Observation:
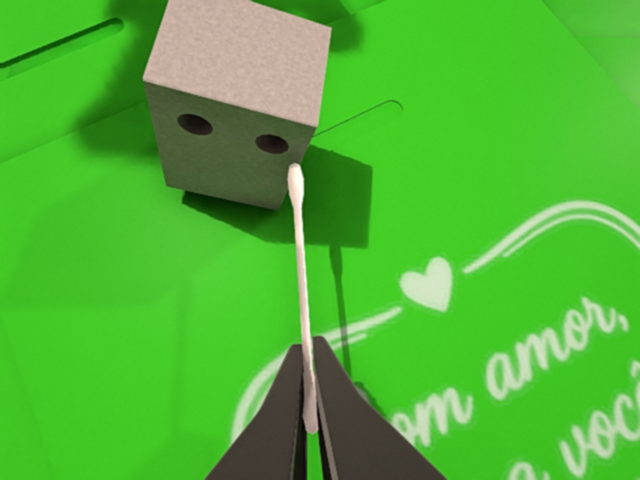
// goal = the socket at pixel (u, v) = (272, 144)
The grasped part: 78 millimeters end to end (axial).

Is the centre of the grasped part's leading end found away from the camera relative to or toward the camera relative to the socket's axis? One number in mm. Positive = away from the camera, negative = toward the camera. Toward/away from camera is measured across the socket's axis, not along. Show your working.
Leading end at [294, 163], socket at [272, 144]
Gap along the axis ≈ 1.5 mm
Pushed straight in, it lands at [295, 158]
Its miss has a component of 9.7 px away from the camera
Scale that way ≈ 1.7 px/mm
Offset = 9.7 / 1.7 = 5.7 mm
So: 5.7

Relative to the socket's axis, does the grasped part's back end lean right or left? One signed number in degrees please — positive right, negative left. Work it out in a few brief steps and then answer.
Leading end at [294, 163]
50 mm back along its center line: [305, 322]
If it were straight, that would be at [269, 321]
The difference has a component of 35.2 px right
At about 3.62 px/mm, that's 35.2 / 3.62 = 9.7 mm
Its back end leans asin(9.7 / 50) = 11° that way, so its leading end points left
So: 11
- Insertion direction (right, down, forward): [0.12, -0.93, 0.34]
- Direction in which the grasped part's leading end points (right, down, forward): [-0.08, -0.94, 0.32]
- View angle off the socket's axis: 58°
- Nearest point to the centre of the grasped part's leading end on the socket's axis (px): [271, 148]
